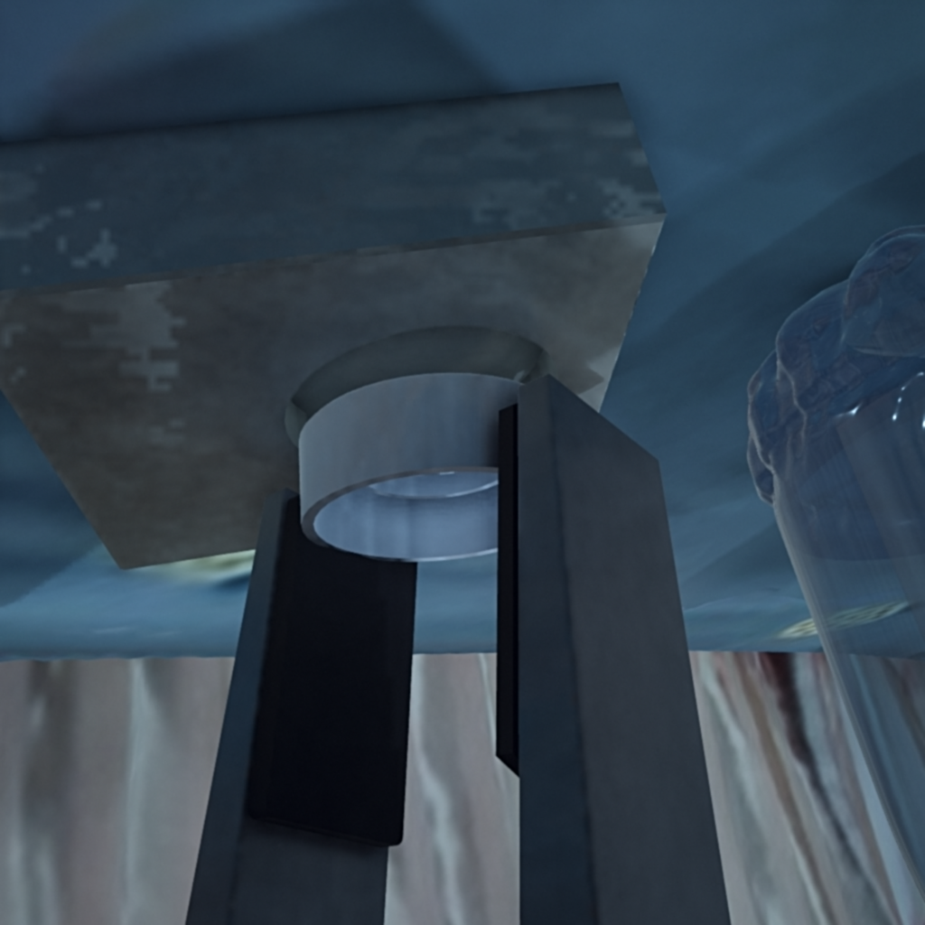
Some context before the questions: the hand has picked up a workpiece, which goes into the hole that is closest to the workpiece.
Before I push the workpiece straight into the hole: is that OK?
No. Swing the workpiece's back end 6° right and 4° toward the camera, pivoting on its leading end. Move the workpiece 1 mm toward the camera. Then push it straight in.
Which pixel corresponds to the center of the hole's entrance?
(423, 407)
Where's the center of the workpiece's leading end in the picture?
(432, 431)
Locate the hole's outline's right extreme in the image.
(558, 380)
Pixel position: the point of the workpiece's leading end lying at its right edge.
(565, 418)
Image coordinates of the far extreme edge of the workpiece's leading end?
(443, 479)
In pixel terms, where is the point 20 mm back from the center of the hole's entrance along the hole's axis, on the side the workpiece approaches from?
(452, 548)
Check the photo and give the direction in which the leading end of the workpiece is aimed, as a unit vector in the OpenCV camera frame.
[-0.09, -0.92, 0.38]
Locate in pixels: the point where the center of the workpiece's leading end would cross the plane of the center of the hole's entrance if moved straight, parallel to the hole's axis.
(428, 409)
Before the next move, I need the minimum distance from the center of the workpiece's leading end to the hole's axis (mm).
1
